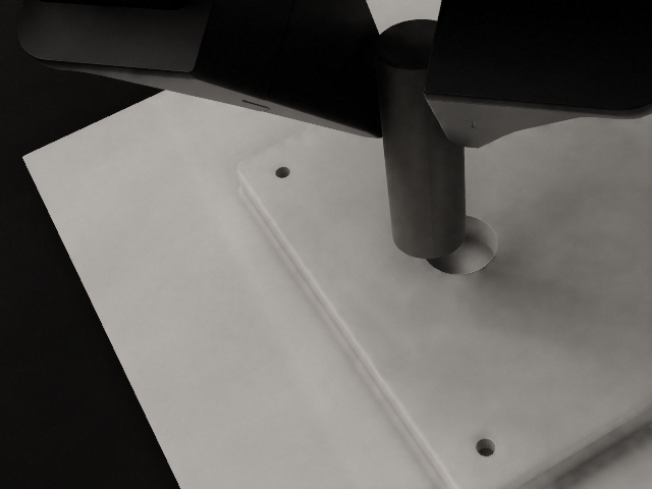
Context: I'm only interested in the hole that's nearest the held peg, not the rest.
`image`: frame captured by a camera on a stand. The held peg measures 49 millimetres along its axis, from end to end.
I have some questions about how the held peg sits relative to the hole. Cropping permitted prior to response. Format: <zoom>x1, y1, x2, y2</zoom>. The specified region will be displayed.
<zoom>230, 0, 630, 400</zoom>
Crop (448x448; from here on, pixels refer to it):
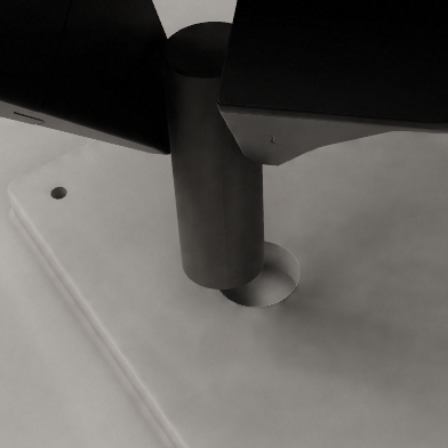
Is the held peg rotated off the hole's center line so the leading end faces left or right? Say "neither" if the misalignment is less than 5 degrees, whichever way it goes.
neither
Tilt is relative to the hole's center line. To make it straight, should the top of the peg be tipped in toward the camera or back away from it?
It should be tipped 7 degrees in toward the camera.
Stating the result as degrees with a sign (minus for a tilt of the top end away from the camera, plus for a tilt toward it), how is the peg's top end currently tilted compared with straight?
-7°
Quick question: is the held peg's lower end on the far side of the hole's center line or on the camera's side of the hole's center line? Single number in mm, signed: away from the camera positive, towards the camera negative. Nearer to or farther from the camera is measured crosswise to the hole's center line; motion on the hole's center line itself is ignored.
-6.9
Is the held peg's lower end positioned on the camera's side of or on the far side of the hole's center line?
camera's side
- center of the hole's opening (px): (256, 272)
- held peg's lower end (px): (223, 261)
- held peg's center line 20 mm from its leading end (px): (218, 183)
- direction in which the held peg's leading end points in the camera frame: [0.12, 0.70, 0.70]
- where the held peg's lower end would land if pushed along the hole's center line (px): (226, 301)
